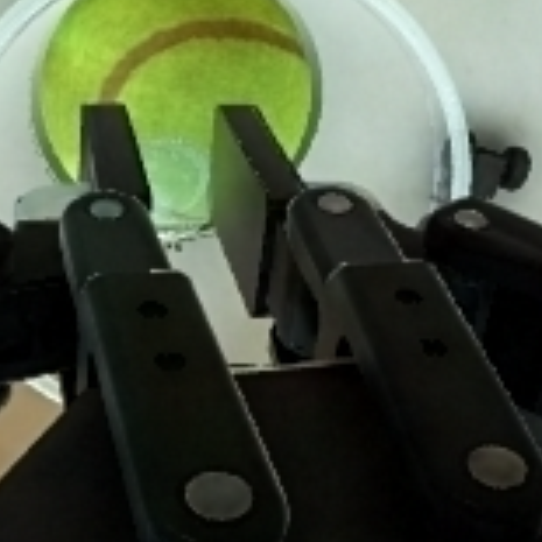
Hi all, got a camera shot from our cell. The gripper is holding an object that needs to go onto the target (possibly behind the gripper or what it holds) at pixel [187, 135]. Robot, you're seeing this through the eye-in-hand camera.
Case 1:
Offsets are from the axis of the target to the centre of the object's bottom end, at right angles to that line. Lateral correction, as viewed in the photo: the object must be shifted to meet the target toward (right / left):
Right
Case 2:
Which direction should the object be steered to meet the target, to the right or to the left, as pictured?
It should be steered to the right.
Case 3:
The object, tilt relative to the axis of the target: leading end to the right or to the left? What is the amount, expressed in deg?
3.6° left
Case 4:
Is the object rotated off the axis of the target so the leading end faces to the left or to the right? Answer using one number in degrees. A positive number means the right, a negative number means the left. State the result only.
-3.6
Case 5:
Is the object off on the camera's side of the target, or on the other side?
the camera's side
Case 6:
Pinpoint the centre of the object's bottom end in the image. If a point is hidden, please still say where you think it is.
(160, 182)
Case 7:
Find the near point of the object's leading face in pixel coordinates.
(151, 134)
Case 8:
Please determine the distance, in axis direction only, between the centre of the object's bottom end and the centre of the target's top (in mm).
28.0
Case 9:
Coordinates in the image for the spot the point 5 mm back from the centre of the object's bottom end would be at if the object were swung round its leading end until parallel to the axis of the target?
(162, 193)
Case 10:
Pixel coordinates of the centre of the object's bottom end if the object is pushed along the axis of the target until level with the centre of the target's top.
(152, 130)
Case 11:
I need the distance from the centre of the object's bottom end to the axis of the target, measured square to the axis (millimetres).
7.5
